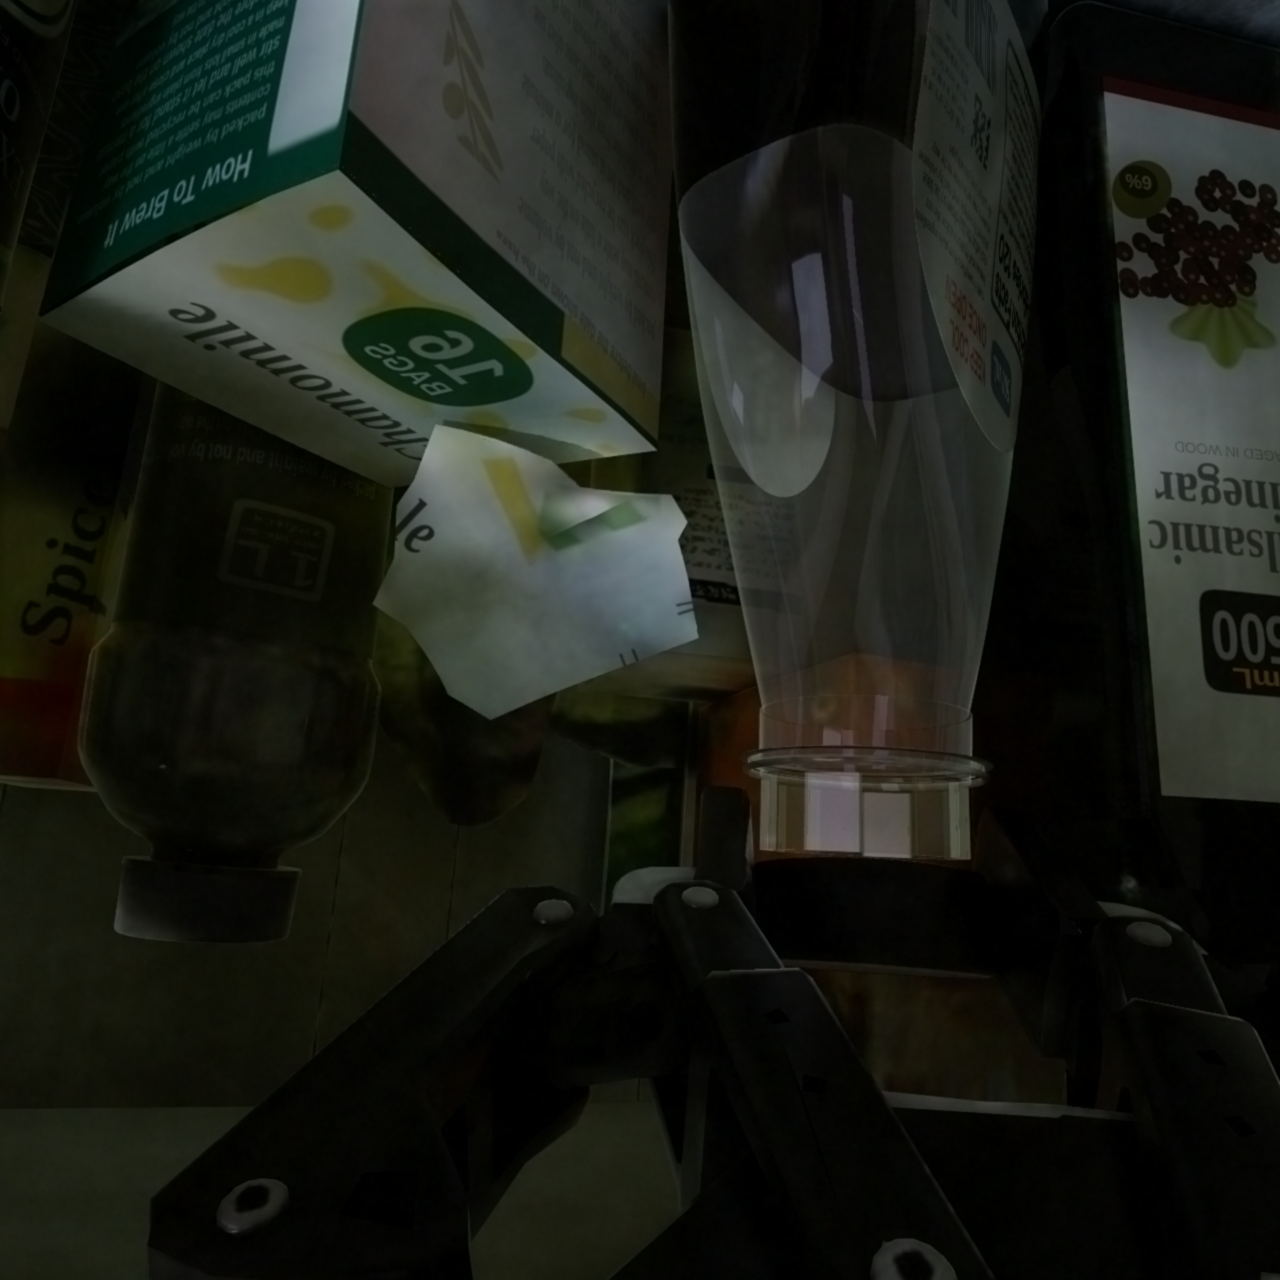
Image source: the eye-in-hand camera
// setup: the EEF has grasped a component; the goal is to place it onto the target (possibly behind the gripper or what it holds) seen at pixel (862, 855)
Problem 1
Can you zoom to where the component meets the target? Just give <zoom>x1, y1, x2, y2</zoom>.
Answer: <zoom>690, 770, 1080, 1160</zoom>
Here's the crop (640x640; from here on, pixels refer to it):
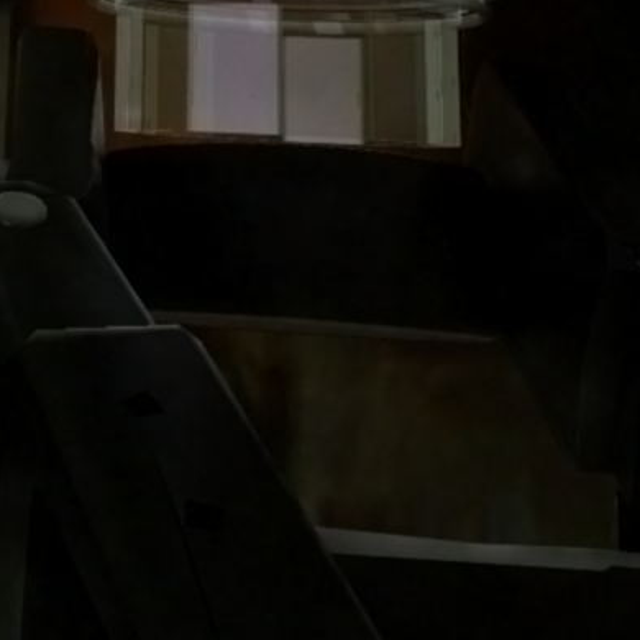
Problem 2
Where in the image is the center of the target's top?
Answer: (282, 140)
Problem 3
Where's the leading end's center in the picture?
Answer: (284, 167)
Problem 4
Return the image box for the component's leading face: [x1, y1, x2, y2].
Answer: [94, 141, 485, 189]
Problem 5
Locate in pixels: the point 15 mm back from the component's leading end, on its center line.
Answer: (287, 324)
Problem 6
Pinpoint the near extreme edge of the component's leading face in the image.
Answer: (284, 142)
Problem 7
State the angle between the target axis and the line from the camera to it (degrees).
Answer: 89°
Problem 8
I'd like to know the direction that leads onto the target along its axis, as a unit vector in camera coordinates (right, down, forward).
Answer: [0.06, -0.97, 0.23]
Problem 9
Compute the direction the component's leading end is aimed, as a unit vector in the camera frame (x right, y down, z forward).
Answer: [0.06, -0.94, 0.34]
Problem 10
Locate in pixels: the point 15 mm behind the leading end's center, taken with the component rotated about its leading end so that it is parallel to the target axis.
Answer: (283, 323)
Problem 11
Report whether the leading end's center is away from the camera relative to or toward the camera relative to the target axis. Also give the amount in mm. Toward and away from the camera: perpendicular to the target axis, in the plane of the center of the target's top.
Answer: Can't tell exactly from this view: somewhere between 2.0 mm toward and 26.0 mm away. I'd look again from closer, or from another side.
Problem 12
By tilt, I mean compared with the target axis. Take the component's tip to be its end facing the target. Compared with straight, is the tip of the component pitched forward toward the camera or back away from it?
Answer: The tip is pitched back away from the camera.
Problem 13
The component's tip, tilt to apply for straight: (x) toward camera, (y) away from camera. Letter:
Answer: x
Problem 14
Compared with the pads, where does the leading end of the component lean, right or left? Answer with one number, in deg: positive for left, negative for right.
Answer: 1
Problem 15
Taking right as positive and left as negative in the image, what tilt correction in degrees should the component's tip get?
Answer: 2°
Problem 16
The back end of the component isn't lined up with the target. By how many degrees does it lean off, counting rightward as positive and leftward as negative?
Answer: +2°
